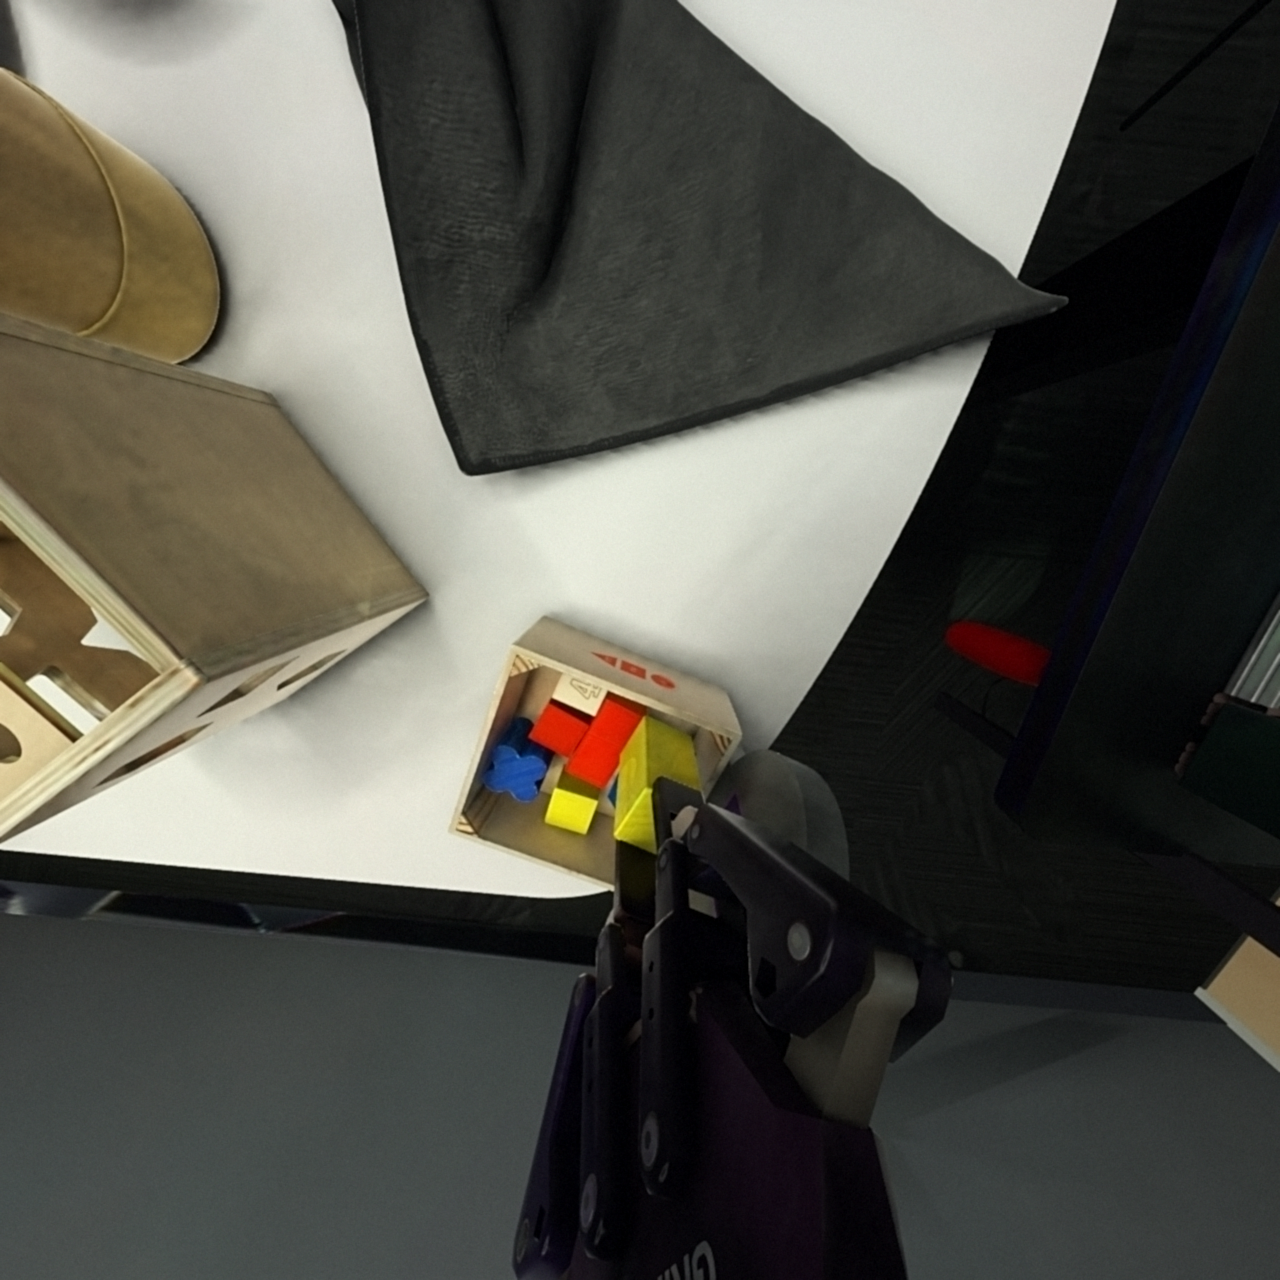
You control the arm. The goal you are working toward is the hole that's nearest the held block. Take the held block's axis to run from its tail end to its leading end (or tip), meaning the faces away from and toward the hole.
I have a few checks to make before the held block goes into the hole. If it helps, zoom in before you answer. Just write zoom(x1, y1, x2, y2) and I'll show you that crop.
zoom(520, 700, 870, 1050)
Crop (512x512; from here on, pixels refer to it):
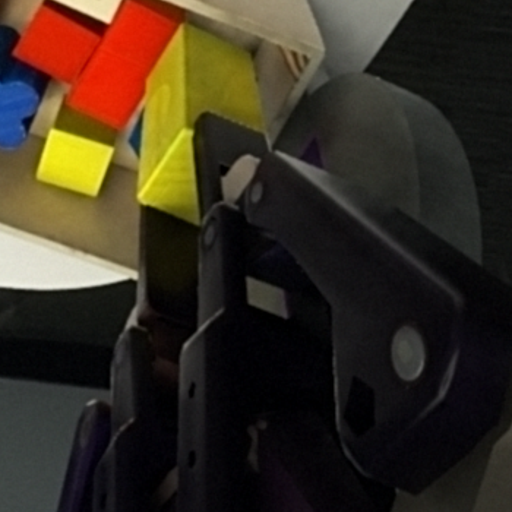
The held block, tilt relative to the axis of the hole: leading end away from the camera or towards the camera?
Away
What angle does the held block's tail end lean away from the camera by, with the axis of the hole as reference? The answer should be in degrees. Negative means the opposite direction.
-4
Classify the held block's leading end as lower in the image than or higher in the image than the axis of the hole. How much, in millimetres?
21.2 mm higher
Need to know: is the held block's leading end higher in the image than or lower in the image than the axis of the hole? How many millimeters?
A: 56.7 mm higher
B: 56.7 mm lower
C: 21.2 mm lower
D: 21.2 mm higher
D
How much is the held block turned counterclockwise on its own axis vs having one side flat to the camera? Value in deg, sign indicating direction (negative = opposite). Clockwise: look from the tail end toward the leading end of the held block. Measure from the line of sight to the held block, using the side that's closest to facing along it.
-34
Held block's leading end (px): [239, 135]
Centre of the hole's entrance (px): [305, 237]
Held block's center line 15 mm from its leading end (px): [199, 117]
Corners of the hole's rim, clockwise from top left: [315, 135], [354, 292], [293, 369], [271, 199]
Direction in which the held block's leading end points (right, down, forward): [0.88, 0.45, 0.16]
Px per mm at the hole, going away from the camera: 1.5
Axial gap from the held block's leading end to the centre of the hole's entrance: 32.7 mm
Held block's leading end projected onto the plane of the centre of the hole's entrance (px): [326, 172]
